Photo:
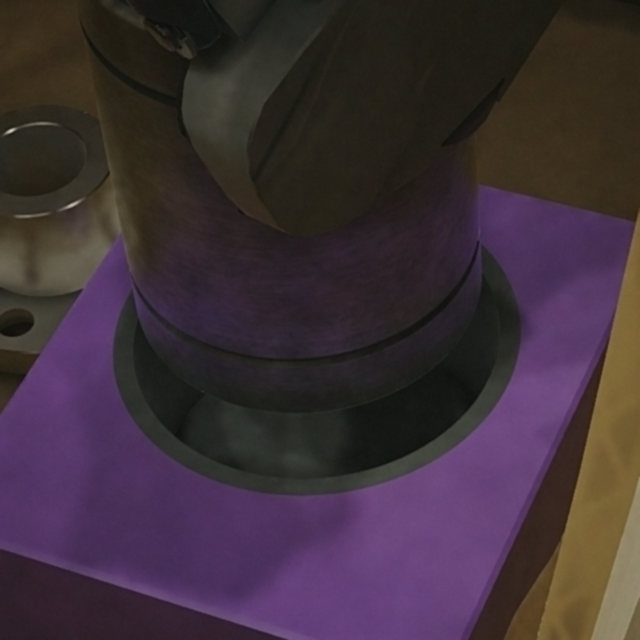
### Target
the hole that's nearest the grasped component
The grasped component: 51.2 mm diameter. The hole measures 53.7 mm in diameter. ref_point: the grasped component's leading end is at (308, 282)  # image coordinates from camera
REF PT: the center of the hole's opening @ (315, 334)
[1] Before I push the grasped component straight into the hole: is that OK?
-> No. Move the grasped component 8 mm toward the camera. Then slide it straight in.
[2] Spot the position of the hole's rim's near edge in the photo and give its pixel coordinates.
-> (333, 476)
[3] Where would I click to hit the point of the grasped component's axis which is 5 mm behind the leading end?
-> (305, 259)
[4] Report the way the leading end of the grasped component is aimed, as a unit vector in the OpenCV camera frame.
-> [0.08, 0.66, 0.74]
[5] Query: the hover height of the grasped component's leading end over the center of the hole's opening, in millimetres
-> 2 mm
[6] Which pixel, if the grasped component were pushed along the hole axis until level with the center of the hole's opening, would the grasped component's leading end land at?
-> (309, 292)
